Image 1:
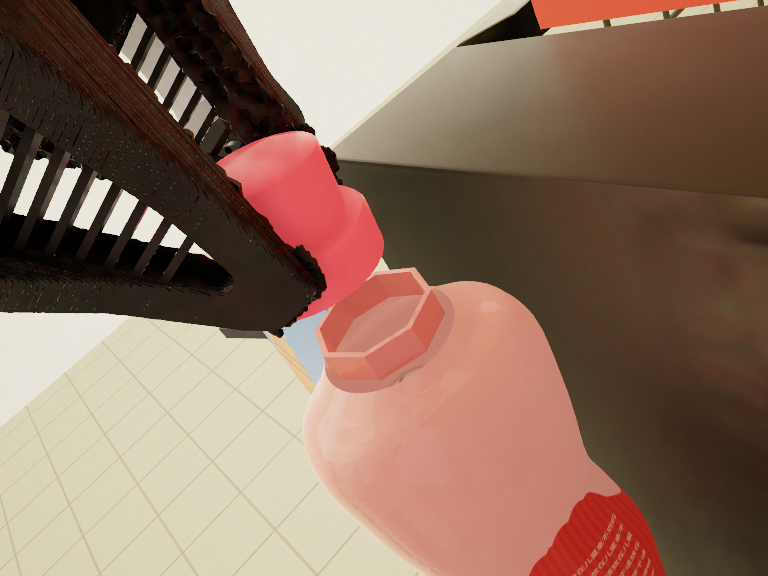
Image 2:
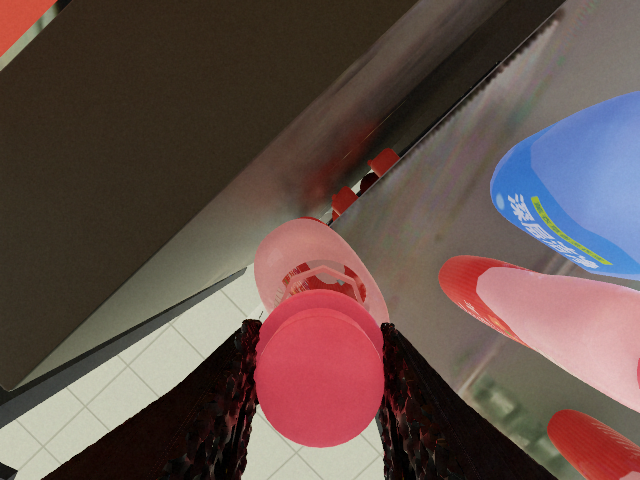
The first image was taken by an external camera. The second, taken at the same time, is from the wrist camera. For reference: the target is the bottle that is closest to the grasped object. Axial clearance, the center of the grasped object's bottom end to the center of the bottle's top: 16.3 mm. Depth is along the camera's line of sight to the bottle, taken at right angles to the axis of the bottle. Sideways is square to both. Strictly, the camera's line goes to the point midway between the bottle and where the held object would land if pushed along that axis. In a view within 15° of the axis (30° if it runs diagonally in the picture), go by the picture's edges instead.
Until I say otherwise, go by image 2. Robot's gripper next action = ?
Swing the grasped object's tail end 7° away from the viewer, pivoting on its leading end. Move the grasped object 7.5 mm toward the viewer. Then slide it straight on.
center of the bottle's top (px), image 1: [370, 310]
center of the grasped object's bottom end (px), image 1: [307, 268]
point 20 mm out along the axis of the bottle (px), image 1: [327, 245]
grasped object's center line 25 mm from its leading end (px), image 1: [256, 172]
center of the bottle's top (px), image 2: [321, 312]
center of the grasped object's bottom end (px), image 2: [320, 352]
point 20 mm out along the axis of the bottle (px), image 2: [322, 330]
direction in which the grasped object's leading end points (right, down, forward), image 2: [0.00, 0.09, 1.00]
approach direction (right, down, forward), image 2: [0.00, -0.04, 1.00]
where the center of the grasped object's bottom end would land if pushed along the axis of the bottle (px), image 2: [320, 334]
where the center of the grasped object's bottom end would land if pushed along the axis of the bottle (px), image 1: [343, 319]
